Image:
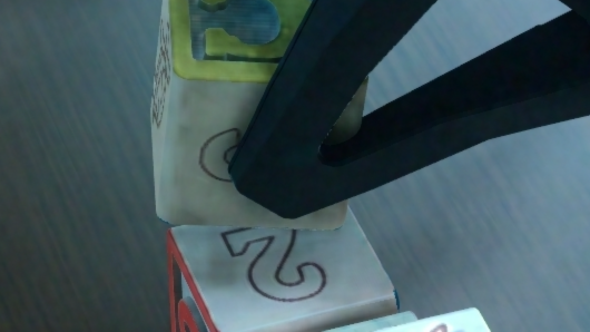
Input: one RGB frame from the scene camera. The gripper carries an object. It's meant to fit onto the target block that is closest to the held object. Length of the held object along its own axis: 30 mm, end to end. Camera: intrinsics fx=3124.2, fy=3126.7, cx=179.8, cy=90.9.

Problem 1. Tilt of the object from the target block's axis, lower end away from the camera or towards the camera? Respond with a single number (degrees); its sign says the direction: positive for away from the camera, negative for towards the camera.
2
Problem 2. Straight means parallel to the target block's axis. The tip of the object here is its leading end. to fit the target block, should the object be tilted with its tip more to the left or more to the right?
right
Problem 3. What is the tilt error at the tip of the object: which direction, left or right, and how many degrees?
Left, 7°
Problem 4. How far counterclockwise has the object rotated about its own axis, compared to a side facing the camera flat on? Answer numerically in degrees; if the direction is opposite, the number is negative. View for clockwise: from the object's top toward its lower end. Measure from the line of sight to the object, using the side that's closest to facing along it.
8
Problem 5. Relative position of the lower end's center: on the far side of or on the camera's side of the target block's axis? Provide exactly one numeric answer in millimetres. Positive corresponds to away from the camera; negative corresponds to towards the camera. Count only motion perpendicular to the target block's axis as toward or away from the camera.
6.9
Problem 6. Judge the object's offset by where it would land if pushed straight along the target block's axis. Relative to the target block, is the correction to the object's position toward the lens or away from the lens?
Toward the lens
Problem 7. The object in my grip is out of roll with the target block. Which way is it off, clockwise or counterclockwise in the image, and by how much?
Clockwise, by 14°.
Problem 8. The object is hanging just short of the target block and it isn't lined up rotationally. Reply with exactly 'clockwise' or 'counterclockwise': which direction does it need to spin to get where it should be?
counterclockwise
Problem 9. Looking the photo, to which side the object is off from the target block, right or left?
Left
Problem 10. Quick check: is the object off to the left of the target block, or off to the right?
It's off to the left.
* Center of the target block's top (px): (281, 258)
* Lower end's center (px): (245, 167)
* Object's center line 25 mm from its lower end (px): (262, 44)
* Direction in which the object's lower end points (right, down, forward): [-0.09, 0.78, 0.62]
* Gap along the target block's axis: 13.4 mm
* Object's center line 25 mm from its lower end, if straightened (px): (241, 41)
